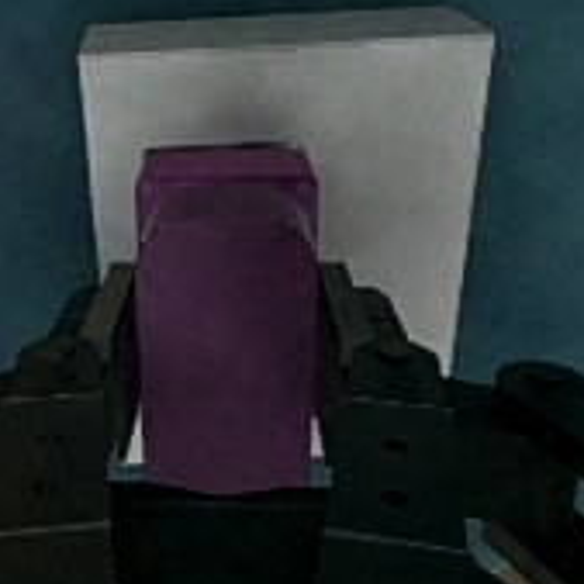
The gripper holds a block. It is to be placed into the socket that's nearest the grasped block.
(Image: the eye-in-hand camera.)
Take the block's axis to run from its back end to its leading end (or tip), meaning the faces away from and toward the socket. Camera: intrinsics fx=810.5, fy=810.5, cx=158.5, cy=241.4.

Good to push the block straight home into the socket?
Not yet. Tilt the block's back end 4° right and 8° to the far side, pivoting on its leading end. Then guide it straight in.
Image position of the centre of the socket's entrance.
(225, 287)
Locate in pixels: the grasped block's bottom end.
(226, 300)
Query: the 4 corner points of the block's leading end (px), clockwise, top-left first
(145, 150), (309, 148), (300, 434), (155, 431)
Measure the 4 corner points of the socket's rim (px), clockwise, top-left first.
(139, 148), (307, 139), (298, 405), (157, 411)
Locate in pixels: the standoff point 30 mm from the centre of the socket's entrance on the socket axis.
(238, 372)
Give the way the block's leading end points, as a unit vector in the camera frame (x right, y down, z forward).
[0.08, -0.33, 0.94]
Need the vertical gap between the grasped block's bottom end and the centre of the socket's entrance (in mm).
5 mm
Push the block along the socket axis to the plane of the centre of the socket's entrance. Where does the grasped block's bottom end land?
(225, 287)
